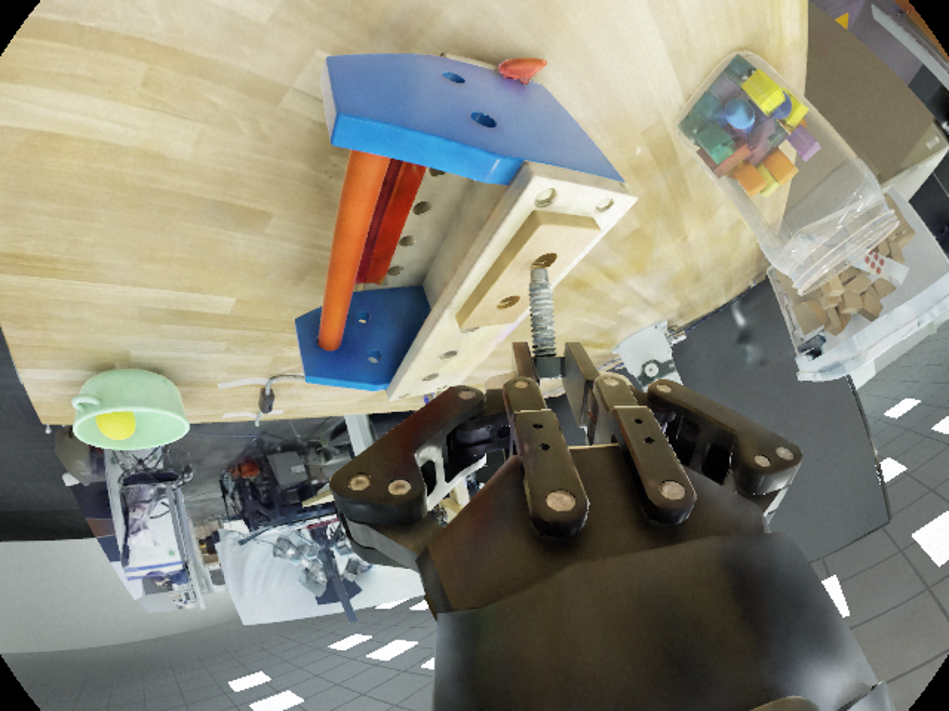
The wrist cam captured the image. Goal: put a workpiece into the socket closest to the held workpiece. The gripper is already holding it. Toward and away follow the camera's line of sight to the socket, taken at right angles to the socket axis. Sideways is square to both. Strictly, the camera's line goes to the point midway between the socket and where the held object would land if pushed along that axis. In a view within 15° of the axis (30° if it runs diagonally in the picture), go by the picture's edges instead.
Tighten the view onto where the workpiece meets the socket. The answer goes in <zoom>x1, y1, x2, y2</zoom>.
<zoom>470, 190, 620, 340</zoom>
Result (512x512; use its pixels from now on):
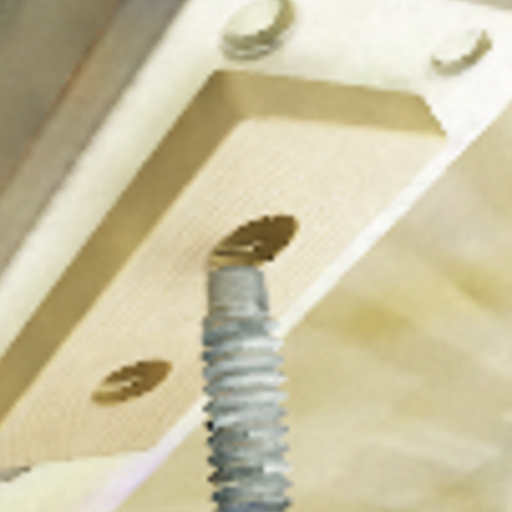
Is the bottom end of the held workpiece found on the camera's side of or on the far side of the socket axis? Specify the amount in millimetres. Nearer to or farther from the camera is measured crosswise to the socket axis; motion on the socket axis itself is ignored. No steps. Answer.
camera's side, 2 mm
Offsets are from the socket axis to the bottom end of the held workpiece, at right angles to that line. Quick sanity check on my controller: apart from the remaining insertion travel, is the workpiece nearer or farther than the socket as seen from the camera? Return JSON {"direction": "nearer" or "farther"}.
{"direction": "nearer"}
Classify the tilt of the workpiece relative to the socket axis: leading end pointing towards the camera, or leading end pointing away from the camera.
towards
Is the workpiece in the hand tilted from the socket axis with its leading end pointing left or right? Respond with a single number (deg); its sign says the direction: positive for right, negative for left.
21
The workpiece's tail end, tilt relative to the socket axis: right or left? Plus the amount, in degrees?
left, 21°
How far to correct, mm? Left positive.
-4 mm
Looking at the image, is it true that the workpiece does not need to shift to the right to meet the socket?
No
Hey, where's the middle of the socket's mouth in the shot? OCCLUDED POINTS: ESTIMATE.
[255, 244]
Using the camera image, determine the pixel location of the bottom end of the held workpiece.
[234, 272]
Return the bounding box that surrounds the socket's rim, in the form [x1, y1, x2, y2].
[211, 214, 299, 272]
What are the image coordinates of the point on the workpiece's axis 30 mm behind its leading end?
[251, 485]
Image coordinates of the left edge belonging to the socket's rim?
[212, 265]
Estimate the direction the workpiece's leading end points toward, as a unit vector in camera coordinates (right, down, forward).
[-0.04, -0.99, 0.10]
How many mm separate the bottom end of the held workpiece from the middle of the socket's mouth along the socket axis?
4 mm
